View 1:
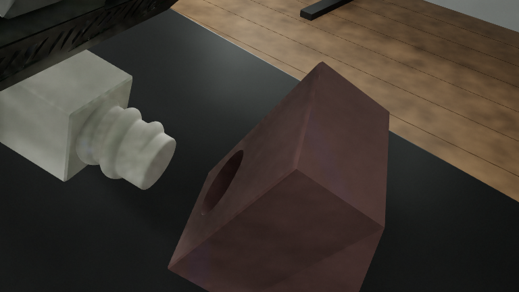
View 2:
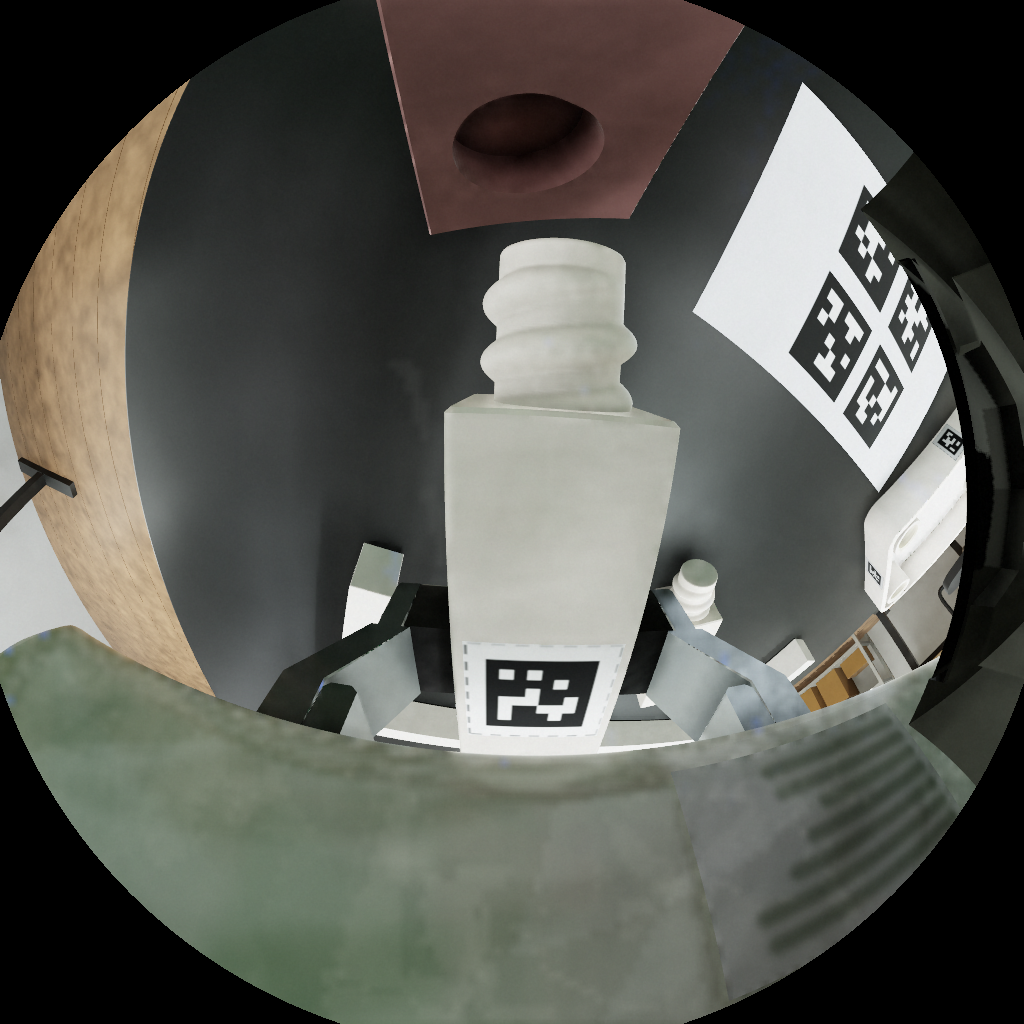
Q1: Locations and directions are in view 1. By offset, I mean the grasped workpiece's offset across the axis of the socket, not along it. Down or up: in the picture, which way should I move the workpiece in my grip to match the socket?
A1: up
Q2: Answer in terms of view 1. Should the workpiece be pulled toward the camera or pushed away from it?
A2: pulled
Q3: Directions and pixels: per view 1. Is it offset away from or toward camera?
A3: Away
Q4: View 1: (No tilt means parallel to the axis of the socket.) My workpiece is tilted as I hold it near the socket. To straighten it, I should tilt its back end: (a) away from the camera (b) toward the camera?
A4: b
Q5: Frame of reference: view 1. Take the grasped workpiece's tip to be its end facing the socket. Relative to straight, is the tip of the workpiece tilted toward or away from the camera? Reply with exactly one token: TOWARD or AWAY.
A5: TOWARD
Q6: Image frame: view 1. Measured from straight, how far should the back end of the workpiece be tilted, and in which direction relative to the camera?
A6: 21°, toward the camera
